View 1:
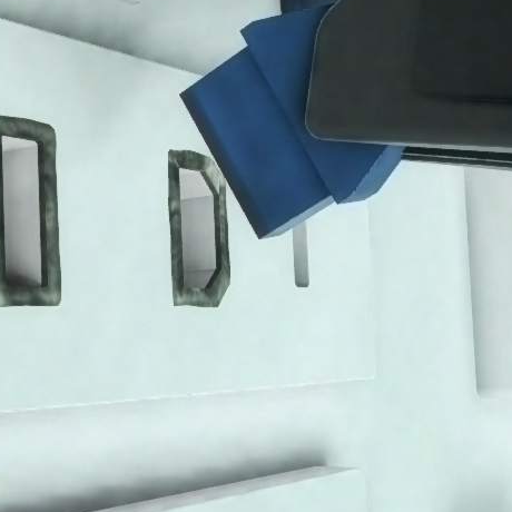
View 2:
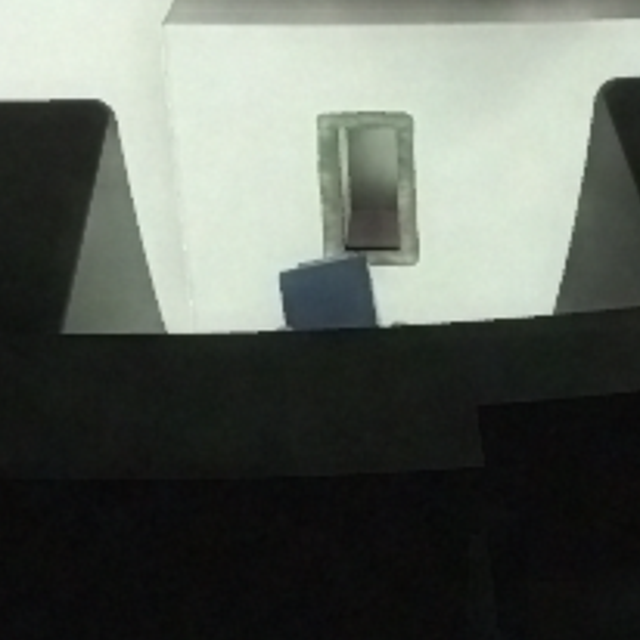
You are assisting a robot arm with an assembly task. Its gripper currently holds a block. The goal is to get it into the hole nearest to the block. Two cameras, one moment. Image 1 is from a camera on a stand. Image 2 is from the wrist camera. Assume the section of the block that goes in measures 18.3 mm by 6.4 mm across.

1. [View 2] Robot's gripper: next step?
Swing the block's rear end 2° to the left and 25° away from the viewer, pivoting on its leading end. Twist it 11° clockwise, as seen from its rear end. Shift the block 1 mm to the right and 1 mm away from the viewer. Then slide it straight in.
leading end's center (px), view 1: (230, 165)
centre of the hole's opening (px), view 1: (25, 211)
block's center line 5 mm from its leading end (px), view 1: (266, 142)
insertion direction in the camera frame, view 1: [-0.81, 0.08, 0.58]
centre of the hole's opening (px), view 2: (369, 191)
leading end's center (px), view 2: (343, 334)
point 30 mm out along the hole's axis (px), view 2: (350, 331)
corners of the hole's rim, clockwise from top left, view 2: (336, 127), (396, 127), (400, 252), (343, 251)
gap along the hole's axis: 33 mm
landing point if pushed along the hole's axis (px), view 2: (365, 181)
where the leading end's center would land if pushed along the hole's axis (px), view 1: (22, 199)
